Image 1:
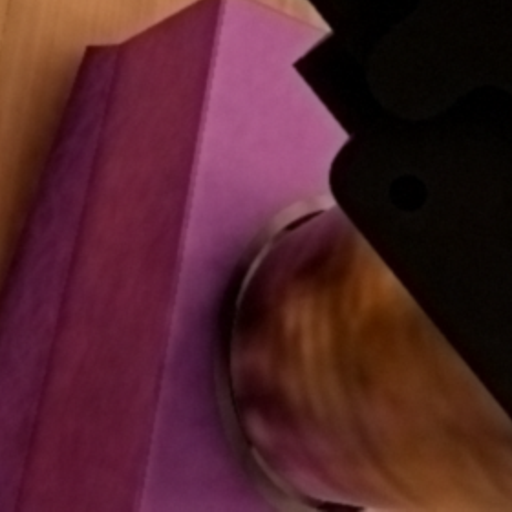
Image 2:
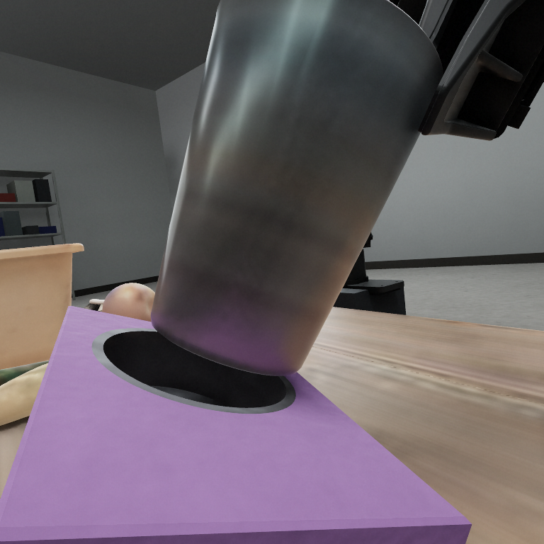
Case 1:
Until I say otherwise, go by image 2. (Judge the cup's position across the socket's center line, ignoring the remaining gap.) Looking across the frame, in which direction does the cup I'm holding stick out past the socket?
To the right.
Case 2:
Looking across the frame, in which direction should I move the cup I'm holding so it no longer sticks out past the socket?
To the left.
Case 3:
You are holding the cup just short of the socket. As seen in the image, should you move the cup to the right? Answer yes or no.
No
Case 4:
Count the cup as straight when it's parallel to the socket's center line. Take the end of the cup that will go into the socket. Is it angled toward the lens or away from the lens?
Toward the lens
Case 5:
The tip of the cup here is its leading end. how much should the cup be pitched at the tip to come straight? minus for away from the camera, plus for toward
-2°
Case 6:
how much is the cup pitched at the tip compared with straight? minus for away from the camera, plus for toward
+2°
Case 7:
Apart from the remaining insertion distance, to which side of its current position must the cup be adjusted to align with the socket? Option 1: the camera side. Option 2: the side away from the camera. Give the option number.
1
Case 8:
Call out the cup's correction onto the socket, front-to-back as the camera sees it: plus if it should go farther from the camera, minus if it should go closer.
-4.6 mm
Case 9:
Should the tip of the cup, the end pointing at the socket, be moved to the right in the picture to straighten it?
Yes
